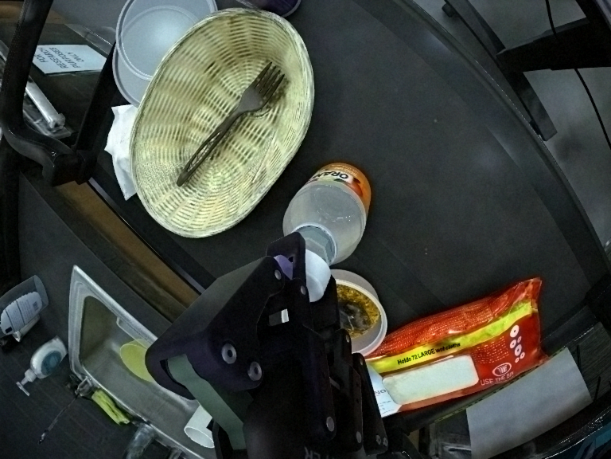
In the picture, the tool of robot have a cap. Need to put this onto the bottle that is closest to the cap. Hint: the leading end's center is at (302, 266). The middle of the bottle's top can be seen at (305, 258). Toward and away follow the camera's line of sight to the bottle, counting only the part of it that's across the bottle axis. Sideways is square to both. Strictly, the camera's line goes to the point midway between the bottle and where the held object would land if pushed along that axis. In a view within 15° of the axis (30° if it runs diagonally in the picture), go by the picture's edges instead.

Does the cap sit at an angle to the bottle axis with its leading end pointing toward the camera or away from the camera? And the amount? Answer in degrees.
Toward, 22 degrees
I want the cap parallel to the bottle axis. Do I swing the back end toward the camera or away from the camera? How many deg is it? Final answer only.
Toward, 22 degrees
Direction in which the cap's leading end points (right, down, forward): [0.35, -0.68, 0.65]
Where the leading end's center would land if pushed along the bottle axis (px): (306, 259)
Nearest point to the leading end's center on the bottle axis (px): (302, 266)
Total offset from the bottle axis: 0.4 mm
